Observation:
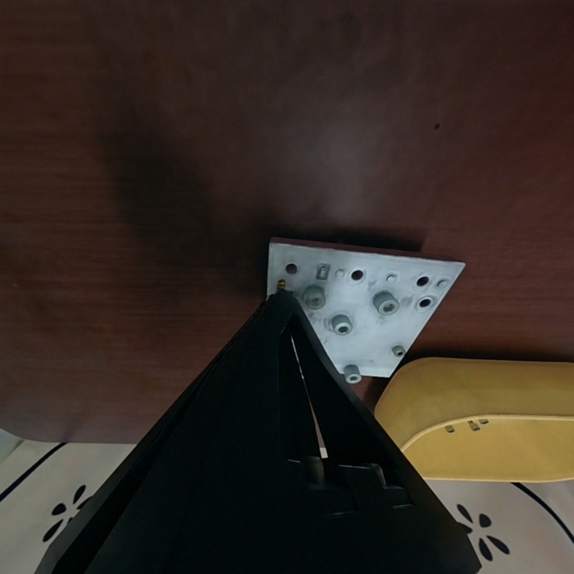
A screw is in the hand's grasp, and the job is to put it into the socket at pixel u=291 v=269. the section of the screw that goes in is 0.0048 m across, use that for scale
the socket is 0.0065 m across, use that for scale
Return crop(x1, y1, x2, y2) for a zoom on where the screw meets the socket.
crop(230, 240, 330, 340)
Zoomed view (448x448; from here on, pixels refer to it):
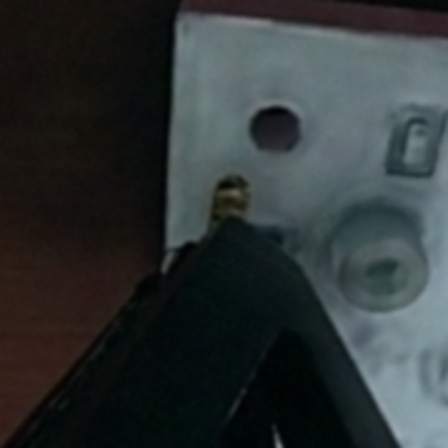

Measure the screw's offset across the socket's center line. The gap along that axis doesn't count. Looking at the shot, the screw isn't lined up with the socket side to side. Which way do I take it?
Right

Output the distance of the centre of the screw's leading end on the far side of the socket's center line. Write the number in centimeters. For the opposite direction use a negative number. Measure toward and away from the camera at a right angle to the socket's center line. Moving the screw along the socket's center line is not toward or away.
0.80

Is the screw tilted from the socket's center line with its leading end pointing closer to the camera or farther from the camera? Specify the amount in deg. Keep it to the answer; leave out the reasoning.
5° closer

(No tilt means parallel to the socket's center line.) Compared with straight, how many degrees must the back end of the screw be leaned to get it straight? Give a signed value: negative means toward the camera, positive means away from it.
-5°

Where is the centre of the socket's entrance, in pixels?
[275, 130]

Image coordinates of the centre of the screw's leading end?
[232, 185]

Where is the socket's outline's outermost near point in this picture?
[276, 106]

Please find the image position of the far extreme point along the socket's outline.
[273, 152]

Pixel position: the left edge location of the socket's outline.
[249, 129]

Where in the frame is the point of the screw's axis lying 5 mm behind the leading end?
[229, 207]

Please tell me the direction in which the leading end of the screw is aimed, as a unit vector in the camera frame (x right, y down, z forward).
[0.06, -0.59, 0.80]

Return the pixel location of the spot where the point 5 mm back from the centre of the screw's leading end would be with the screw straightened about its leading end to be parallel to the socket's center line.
[231, 204]

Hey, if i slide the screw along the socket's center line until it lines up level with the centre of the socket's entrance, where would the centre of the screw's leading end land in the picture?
[233, 182]
